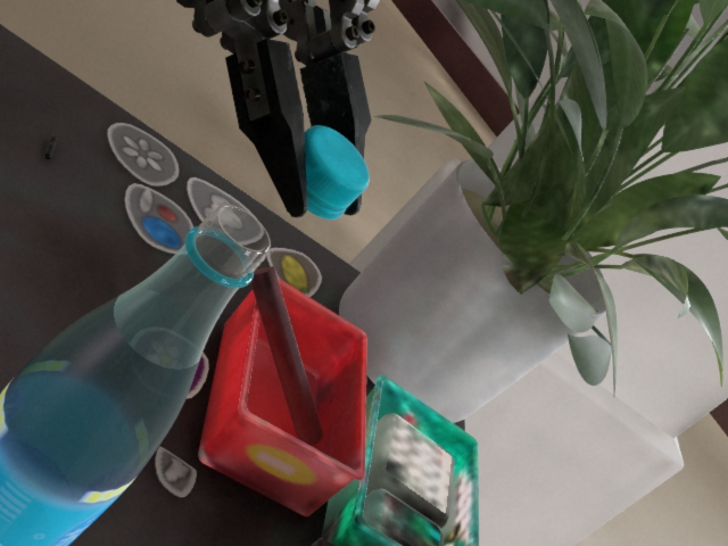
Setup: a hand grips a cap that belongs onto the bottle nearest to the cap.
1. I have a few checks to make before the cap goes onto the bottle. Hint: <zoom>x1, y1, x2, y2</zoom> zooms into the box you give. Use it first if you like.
<zoom>180, 90, 390, 300</zoom>
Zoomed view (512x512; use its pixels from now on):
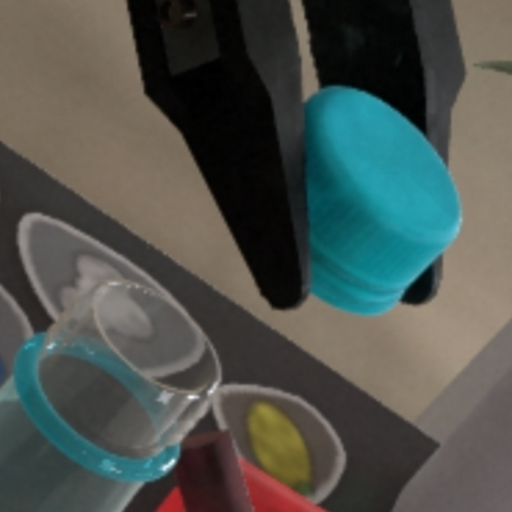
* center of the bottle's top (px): [155, 338]
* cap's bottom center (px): [317, 230]
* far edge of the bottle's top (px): [181, 308]
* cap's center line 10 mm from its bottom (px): [359, 190]
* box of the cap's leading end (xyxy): [233, 146, 398, 317]
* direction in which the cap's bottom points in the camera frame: [-0.66, 0.56, 0.50]
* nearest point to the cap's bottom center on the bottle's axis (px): [252, 222]
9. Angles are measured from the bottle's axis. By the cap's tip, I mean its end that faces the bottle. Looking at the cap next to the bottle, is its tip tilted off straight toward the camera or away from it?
Its tip is tilted off away from the camera.
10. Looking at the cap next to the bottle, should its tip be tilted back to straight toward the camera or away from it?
Its tip should be tilted back toward the camera.
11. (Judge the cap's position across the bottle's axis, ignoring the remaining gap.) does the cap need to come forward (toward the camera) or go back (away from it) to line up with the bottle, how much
forward, 12.0 mm
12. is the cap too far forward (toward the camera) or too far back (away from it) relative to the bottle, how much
too far back, 12.0 mm
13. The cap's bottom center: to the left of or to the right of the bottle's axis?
right
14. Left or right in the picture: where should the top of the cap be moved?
Left
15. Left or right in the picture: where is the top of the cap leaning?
Right
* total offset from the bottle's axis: 14.5 mm
